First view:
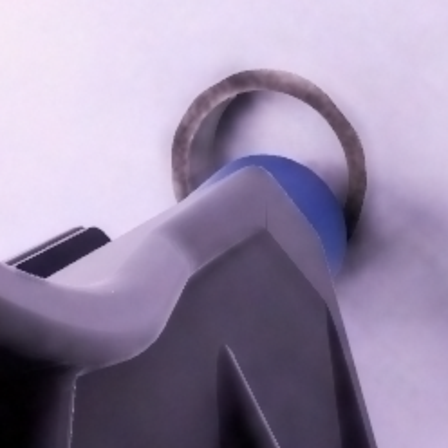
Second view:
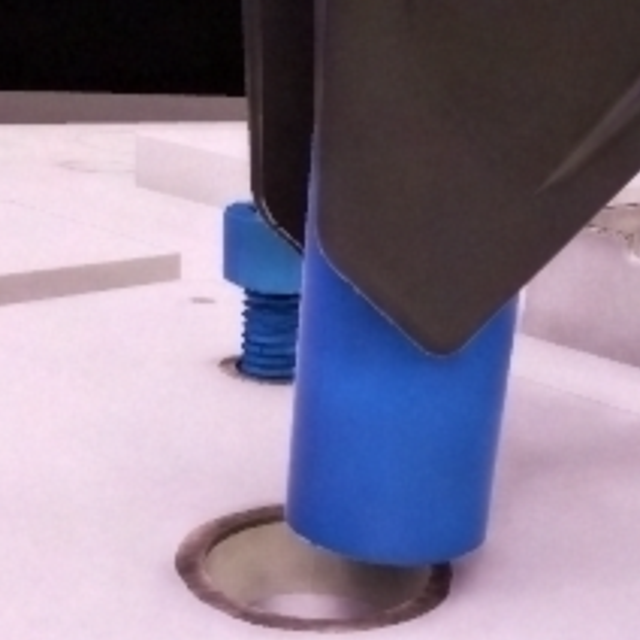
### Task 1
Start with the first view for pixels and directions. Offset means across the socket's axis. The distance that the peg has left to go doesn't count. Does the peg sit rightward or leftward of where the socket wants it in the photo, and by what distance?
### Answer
Rightward, 1.5 mm
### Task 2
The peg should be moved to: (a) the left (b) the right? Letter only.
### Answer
a
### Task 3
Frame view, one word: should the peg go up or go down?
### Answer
up
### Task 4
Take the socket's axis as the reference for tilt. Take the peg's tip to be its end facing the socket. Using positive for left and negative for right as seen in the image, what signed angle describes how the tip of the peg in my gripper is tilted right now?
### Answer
3°
